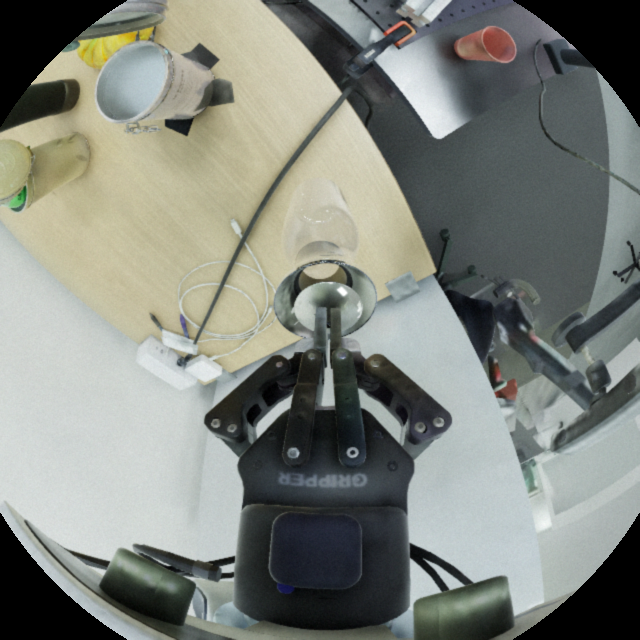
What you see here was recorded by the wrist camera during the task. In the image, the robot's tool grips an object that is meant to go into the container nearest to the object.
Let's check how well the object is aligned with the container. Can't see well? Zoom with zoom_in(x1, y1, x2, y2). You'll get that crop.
zoom_in(260, 210, 450, 400)
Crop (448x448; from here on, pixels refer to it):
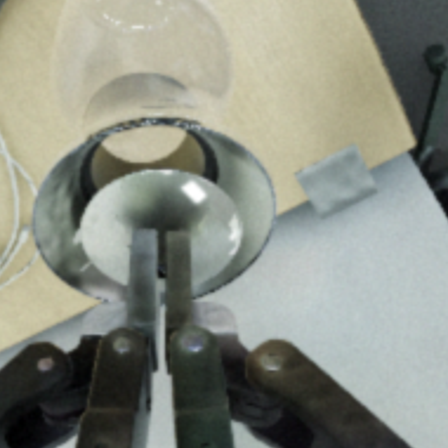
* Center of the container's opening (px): [156, 225]
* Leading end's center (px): [161, 220]
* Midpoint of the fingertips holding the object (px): [162, 254]
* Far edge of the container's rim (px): [165, 302]
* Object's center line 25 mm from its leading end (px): [161, 276]
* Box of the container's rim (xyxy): [39, 125, 272, 303]
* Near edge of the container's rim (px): [145, 126]
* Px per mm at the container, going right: 3.0
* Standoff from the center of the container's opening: 2.3 mm
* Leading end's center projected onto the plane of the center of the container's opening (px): [160, 216]
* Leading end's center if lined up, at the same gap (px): [157, 230]
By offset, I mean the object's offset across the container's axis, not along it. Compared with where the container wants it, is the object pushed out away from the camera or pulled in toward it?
Pulled in
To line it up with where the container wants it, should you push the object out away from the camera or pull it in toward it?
Push out
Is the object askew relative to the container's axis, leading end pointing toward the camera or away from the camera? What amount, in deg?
Away, 1°
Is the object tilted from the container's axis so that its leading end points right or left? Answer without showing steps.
Right
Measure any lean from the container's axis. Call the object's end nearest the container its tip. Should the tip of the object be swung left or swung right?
It should be swung left.
